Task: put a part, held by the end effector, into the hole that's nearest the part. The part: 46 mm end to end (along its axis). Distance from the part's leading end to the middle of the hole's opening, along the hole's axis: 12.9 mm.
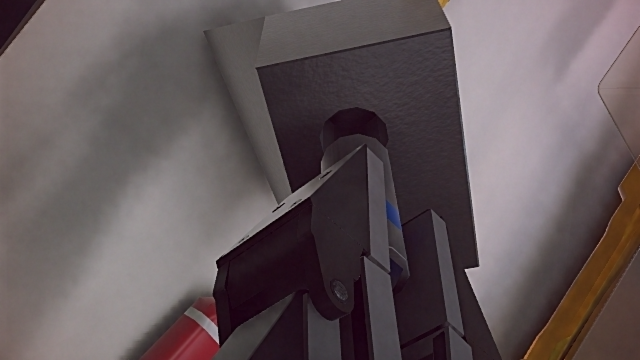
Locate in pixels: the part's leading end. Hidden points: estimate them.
(355, 162)
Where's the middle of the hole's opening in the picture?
(354, 138)
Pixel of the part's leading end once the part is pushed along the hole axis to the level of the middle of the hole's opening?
(353, 141)
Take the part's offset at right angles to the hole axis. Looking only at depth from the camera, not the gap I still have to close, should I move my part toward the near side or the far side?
Toward the near side.
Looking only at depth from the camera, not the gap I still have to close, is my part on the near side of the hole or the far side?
It's on the far side.
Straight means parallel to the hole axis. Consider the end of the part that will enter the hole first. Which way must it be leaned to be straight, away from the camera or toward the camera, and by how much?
Away from the camera, 3°
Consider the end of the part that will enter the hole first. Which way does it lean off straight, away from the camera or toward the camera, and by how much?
Toward the camera, 3°
